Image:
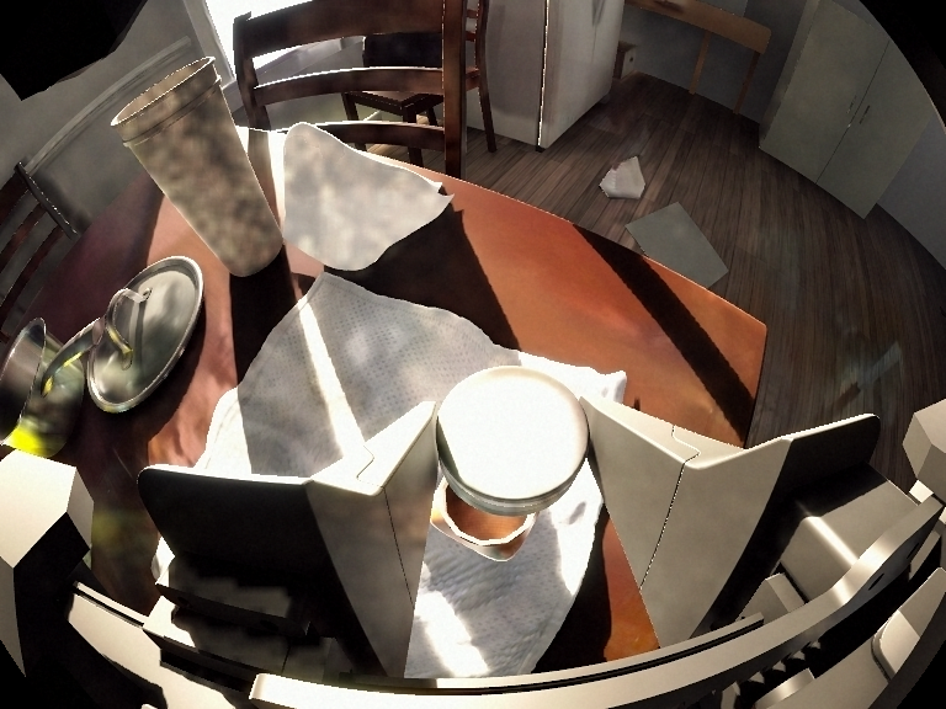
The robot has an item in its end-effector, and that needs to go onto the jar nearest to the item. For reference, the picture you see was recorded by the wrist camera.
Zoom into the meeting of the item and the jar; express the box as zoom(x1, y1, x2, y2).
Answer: zoom(360, 360, 610, 610)
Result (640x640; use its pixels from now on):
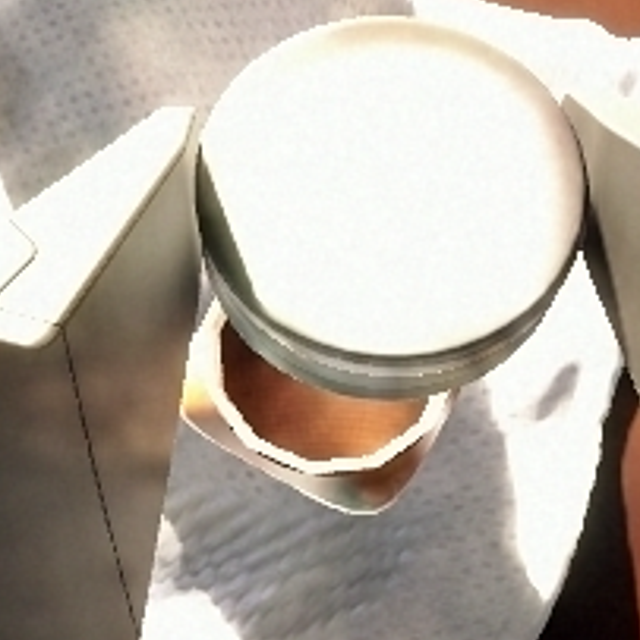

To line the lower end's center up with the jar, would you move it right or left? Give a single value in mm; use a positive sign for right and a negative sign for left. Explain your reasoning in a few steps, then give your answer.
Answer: Lower end at (385, 224), jar at (331, 345)
Gap along the axis ≈ 26.9 mm
Pushed straight on, it lands at (375, 268)
Its miss has a component of 45.7 px right
Scale that way ≈ 7.22 px/mm
Offset = 45.7 / 7.22 = 6.3 mm
Final answer: -6.3

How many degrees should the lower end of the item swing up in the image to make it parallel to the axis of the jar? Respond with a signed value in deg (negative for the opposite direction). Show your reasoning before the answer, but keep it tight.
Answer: Lower end at (385, 224)
10 mm back along its center line: (392, 184)
If it were straight, that would be at (390, 202)
The difference has a component of 17.8 px up in the image
At about 9.11 px/mm, that's 17.8 / 9.11 = 2.0 mm
Its rear end leans asin(2.0 / 10) = 12° that way, so its lower end points down in the image
Final answer: 12

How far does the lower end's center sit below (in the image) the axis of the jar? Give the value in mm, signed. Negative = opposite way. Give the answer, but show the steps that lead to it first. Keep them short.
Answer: Lower end at (385, 224), jar at (331, 345)
Gap along the axis ≈ 26.9 mm
Pushed straight on, it lands at (375, 268)
Its miss has a component of 76.2 px up in the image
Scale that way ≈ 6.98 px/mm
Offset = 76.2 / 6.98 = 10.9 mm
Final answer: -10.9

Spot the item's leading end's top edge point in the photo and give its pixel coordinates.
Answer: (377, 72)

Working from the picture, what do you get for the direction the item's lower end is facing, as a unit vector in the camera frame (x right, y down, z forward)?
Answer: [0.01, 0.63, 0.78]

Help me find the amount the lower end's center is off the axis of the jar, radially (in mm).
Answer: 12.6 mm
